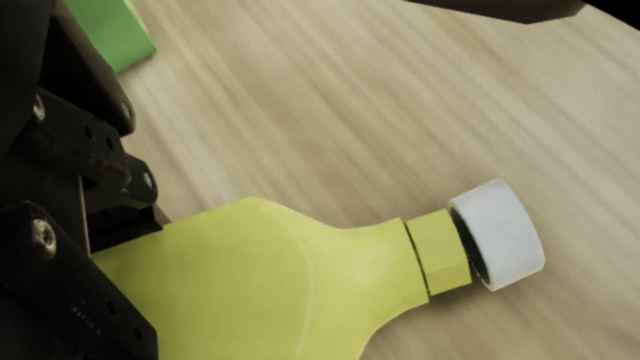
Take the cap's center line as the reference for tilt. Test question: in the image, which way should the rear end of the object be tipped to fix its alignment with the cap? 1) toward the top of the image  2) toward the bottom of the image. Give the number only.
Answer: 2

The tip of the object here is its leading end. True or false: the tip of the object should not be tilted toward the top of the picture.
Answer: False

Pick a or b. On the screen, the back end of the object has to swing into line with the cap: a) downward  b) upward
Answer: a

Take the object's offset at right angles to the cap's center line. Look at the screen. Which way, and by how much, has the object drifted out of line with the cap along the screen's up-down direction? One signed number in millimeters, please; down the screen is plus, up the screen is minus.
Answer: -1.6 mm

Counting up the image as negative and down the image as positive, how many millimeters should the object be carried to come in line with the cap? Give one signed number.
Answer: +1.6 mm
